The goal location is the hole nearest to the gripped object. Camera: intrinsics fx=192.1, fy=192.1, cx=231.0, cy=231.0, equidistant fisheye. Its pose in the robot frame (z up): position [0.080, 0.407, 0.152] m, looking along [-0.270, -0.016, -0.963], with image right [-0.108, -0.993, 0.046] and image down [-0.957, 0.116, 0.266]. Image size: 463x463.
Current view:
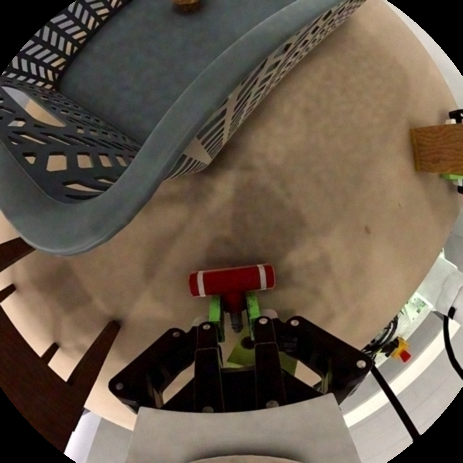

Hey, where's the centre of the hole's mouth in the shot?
(250, 342)

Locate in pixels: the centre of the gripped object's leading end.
(237, 331)

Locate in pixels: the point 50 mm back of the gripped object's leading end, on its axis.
(231, 277)

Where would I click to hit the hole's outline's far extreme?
(249, 337)

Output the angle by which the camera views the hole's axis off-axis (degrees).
41°

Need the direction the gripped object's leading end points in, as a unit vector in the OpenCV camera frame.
[0.11, 0.99, 0.04]

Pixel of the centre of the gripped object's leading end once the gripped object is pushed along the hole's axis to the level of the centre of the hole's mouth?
(239, 341)

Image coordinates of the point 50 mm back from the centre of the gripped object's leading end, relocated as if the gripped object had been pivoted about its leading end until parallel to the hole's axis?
(231, 283)

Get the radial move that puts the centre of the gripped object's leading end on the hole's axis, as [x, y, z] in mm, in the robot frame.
[0.0, -9.2, 3.2]

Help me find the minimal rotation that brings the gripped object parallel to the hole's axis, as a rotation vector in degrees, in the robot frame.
[0, -14, 0]

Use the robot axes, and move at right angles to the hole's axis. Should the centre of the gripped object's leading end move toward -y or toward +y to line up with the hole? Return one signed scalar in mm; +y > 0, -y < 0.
-9

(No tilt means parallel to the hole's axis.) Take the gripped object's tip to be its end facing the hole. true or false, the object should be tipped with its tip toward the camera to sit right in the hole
false

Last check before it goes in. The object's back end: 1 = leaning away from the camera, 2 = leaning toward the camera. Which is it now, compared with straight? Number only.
1

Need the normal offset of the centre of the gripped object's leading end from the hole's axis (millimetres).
10 mm
